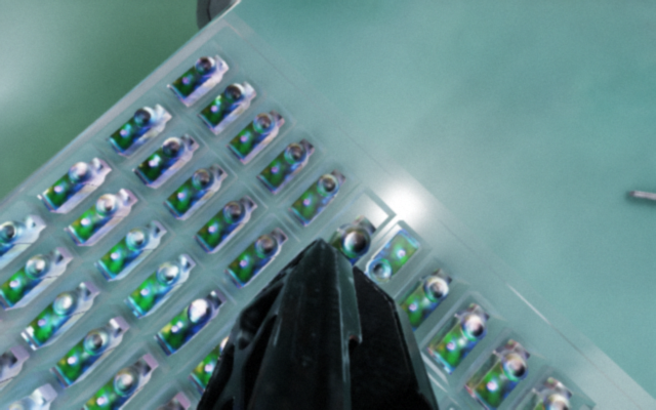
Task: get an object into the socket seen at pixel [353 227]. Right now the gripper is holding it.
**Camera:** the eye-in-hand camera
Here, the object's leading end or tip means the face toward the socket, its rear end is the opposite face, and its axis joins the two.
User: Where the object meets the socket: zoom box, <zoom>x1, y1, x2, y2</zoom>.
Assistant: <zoom>200, 150, 430, 380</zoom>
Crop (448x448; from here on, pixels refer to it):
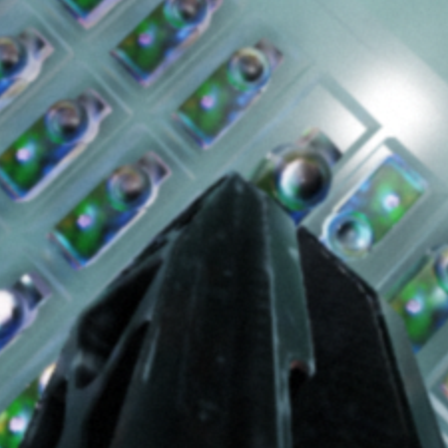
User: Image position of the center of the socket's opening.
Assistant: (297, 152)
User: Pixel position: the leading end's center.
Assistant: (266, 194)
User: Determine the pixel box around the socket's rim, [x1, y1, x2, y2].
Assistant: [210, 67, 383, 241]
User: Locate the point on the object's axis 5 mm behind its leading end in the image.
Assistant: (274, 201)
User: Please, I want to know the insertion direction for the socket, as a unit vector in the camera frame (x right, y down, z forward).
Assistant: [0.01, 0.16, 0.99]
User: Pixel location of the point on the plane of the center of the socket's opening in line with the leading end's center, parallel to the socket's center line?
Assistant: (264, 193)
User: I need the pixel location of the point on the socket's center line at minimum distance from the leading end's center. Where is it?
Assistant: (308, 143)
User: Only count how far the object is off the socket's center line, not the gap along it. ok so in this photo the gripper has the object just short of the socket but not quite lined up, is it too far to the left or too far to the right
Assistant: too far to the left
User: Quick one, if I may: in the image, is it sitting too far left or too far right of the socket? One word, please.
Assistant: left
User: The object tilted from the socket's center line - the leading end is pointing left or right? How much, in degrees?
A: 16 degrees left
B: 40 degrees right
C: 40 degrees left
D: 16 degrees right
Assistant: A
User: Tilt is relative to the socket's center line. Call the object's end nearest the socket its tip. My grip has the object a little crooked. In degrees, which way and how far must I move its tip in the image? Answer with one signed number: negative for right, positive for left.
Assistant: -16°
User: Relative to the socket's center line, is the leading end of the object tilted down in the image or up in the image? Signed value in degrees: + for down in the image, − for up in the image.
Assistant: -14
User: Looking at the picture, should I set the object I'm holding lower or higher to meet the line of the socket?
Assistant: higher
